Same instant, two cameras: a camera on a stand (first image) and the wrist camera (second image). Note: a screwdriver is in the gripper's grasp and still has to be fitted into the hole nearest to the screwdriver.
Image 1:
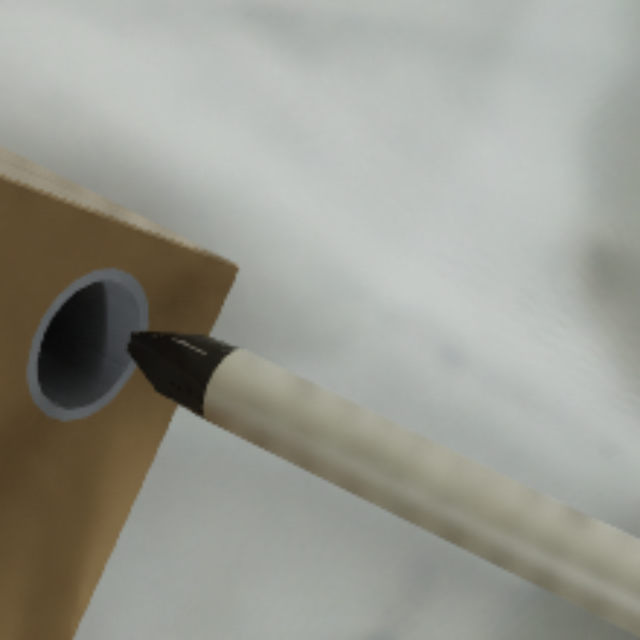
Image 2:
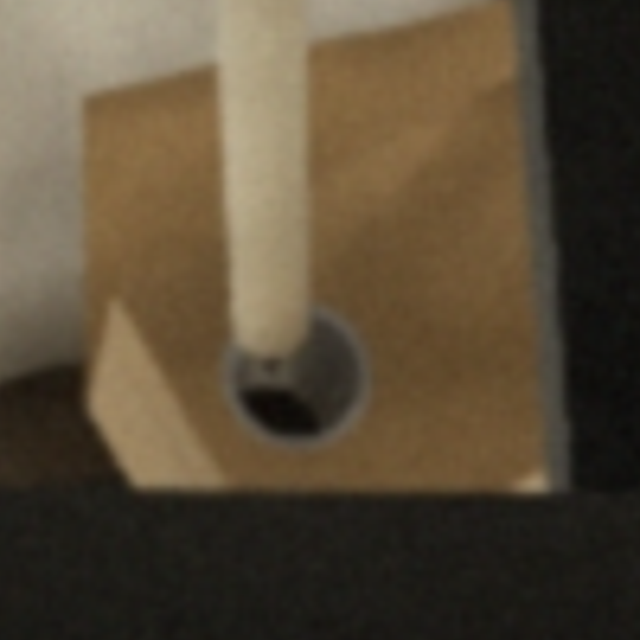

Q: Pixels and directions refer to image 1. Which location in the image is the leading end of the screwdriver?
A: (133,340)
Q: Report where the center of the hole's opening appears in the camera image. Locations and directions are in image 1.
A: (89,345)
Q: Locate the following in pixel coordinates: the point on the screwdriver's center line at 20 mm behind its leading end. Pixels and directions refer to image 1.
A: (410,477)
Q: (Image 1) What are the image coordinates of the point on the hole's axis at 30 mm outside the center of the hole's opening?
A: (467,554)
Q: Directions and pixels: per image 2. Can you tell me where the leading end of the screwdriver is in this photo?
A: (272,363)
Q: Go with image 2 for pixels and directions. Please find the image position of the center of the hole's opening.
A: (296,375)
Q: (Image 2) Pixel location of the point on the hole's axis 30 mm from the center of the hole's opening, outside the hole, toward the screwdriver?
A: (350,260)
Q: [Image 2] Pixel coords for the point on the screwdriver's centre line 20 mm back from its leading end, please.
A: (269,240)
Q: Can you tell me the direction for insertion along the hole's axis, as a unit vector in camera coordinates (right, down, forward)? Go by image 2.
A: [-0.03, 0.32, 0.95]
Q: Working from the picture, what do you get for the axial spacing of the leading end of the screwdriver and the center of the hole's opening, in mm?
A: 2
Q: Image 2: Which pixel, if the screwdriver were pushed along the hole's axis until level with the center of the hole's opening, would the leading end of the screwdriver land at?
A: (269,370)
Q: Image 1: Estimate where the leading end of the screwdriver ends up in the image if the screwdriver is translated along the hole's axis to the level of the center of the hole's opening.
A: (110,327)
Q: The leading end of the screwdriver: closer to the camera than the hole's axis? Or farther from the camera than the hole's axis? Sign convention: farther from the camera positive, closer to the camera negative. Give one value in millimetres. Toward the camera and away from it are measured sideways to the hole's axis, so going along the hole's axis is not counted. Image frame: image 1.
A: 1
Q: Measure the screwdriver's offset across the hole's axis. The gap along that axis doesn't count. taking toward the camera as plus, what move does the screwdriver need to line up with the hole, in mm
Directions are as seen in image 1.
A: +1 mm
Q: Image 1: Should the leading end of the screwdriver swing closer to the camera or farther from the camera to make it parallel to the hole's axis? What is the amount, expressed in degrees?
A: 11° farther
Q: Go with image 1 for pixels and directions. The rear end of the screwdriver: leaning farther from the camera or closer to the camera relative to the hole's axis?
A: Farther
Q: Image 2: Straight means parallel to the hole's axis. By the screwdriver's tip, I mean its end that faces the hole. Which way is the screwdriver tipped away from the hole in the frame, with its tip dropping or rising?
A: dropping
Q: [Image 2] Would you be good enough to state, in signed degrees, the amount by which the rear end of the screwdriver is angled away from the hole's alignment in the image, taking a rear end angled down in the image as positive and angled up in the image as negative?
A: -9°
